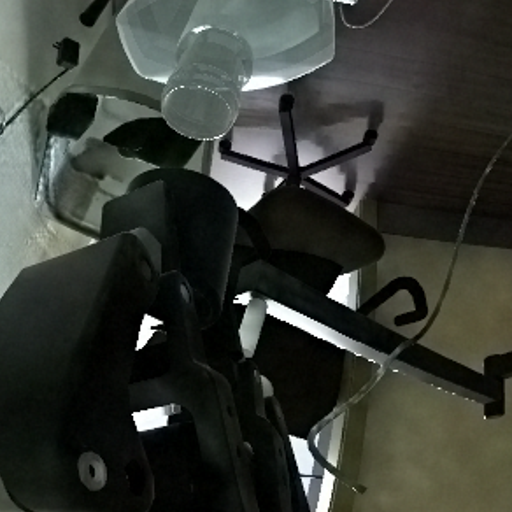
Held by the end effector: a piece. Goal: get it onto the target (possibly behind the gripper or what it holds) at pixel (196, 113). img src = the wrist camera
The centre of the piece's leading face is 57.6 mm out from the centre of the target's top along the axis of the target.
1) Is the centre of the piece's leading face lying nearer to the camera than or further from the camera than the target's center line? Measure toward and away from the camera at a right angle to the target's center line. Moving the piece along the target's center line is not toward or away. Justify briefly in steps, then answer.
Leading end at (181,207), target at (196,113)
Gap along the axis ≈ 57.6 mm
Pushed straight on, it lands at (213,103)
Its miss has a component of 15.1 px nearer to the camera
Scale that way ≈ 1.62 px/mm
Offset = 15.1 / 1.62 = 9.3 mm
Answer: Nearer
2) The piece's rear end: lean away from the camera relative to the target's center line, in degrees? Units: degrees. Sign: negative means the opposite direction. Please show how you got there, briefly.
If it were straight, the piece would be seen about 56° from end-on
It's seen about 51° from end-on
Its rear end leans 56 - 51 = 5° nearer to the camera, so its leading end points further from the camera
Answer: -5
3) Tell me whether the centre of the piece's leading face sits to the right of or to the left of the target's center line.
Right
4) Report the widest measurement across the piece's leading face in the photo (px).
115
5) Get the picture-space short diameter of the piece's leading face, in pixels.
73
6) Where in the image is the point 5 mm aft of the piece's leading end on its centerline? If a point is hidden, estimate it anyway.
(178,217)
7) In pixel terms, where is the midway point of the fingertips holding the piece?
(170,238)
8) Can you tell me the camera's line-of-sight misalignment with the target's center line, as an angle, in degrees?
45
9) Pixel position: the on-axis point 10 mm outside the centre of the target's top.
(191,128)
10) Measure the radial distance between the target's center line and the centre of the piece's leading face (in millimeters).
11.0
